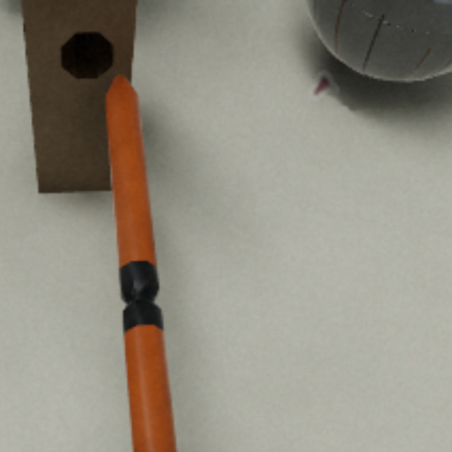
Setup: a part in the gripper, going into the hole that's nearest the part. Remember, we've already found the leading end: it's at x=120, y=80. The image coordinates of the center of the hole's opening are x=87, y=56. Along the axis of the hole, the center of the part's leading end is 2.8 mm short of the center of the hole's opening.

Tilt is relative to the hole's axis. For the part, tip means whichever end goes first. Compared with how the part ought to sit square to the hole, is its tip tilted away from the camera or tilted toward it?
Away from the camera

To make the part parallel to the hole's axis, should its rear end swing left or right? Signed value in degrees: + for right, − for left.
1

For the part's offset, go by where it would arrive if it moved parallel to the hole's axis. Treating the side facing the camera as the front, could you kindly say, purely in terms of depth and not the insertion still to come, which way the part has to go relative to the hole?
Toward the front

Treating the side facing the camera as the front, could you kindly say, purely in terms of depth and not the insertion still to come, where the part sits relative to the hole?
Behind it

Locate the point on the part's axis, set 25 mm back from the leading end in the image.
x=128, y=171

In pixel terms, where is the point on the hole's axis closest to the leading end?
x=88, y=66

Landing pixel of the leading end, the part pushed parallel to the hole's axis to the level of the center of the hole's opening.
x=118, y=70
